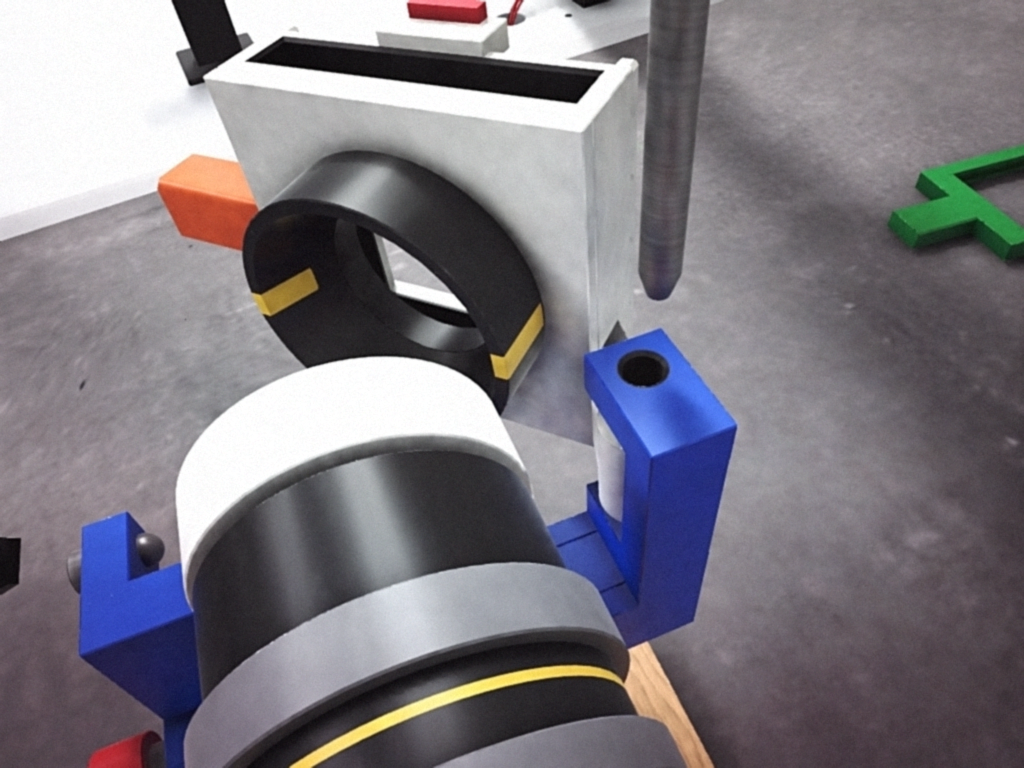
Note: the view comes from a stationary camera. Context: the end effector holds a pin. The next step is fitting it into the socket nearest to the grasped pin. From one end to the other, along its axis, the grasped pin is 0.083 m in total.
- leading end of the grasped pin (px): (658, 293)
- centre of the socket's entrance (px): (643, 368)
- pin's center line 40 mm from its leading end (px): (676, 53)
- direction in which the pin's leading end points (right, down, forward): [0.09, 0.66, 0.75]
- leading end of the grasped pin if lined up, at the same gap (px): (647, 308)
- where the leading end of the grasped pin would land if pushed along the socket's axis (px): (653, 353)
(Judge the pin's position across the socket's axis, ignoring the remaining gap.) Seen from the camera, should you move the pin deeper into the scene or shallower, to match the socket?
Shallower
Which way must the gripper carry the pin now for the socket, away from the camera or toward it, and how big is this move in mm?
Toward the camera, 4 mm.
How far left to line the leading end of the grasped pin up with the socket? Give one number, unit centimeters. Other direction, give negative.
0.2
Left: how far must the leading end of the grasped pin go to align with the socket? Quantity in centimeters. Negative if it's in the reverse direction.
0.2
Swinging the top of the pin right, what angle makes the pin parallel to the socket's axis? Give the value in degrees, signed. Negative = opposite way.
0
